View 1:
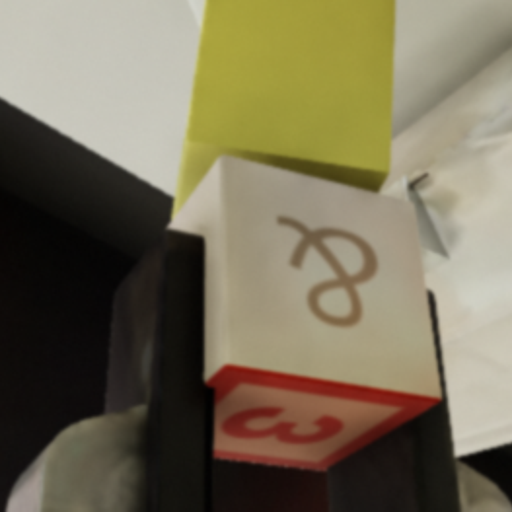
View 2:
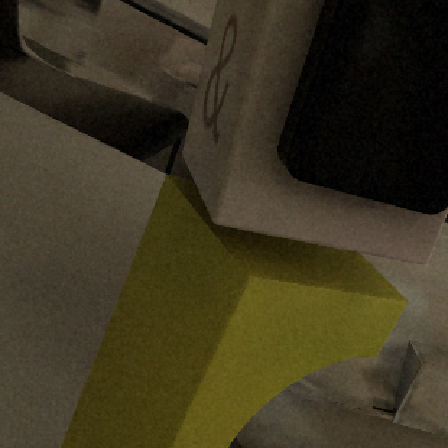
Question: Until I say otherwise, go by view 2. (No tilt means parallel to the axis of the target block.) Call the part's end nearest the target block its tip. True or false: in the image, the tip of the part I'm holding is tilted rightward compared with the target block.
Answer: True
